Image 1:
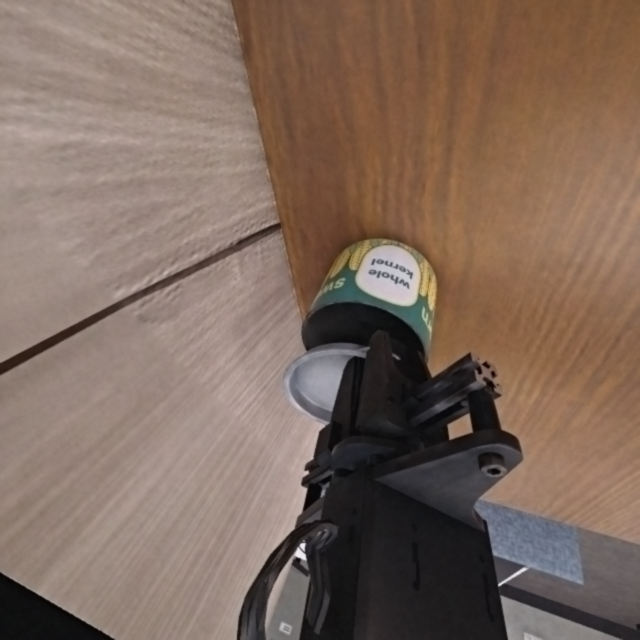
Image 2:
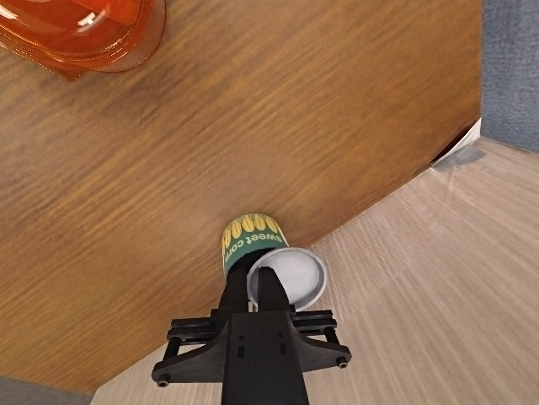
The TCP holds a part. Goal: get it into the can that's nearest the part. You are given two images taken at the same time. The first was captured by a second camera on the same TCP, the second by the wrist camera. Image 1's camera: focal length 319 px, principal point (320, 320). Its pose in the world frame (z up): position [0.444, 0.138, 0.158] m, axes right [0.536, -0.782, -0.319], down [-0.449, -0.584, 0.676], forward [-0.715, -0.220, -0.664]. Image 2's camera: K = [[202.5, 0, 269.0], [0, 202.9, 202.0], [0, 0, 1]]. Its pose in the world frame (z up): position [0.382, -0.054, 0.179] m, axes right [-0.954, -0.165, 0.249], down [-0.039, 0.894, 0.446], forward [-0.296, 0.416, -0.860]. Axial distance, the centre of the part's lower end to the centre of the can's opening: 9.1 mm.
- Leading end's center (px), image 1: (347, 381)
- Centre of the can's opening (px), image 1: (361, 349)
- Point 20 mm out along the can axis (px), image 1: (351, 380)
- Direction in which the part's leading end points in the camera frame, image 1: [0.16, -0.66, 0.74]
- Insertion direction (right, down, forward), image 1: [0.32, -0.68, 0.66]
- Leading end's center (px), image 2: (285, 276)
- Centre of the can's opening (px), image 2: (262, 276)
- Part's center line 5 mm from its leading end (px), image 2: (286, 280)
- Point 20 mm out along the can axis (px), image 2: (268, 295)
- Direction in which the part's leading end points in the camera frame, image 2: [-0.12, -0.35, 0.93]
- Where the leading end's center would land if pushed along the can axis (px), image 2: (282, 268)
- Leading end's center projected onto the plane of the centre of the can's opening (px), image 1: (352, 368)
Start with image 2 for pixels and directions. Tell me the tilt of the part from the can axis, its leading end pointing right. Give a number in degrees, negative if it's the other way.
5
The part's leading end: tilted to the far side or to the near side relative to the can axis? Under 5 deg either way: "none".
Far side
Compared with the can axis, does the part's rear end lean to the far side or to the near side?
Near side
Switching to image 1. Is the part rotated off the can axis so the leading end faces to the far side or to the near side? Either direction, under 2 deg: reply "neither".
Far side
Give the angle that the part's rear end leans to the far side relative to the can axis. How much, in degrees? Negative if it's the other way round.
-5
